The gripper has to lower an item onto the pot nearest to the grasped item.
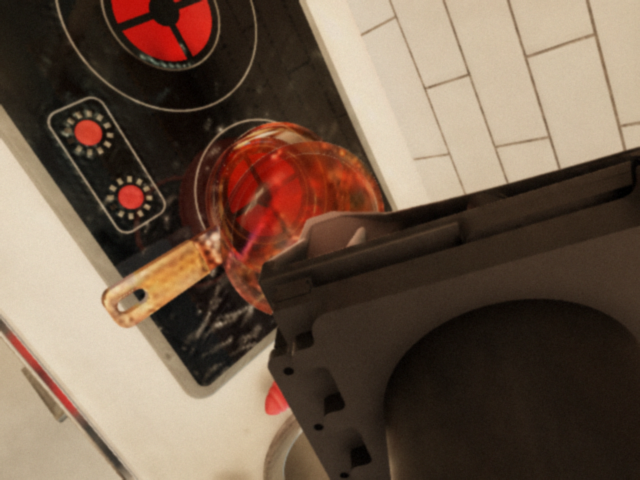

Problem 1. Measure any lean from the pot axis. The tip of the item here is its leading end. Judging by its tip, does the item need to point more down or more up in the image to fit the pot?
down
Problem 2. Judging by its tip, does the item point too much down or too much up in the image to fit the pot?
up
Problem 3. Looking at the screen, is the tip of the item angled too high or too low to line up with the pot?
Too high
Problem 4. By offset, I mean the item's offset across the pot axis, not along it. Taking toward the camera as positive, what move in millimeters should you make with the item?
-19 mm
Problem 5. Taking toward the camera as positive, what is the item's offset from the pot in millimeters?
19 mm
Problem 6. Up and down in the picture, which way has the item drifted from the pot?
Down
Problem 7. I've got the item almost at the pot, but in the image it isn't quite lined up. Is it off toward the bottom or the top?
bottom
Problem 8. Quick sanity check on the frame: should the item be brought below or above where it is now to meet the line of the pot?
Above
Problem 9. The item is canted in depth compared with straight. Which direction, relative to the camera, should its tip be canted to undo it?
Toward the camera
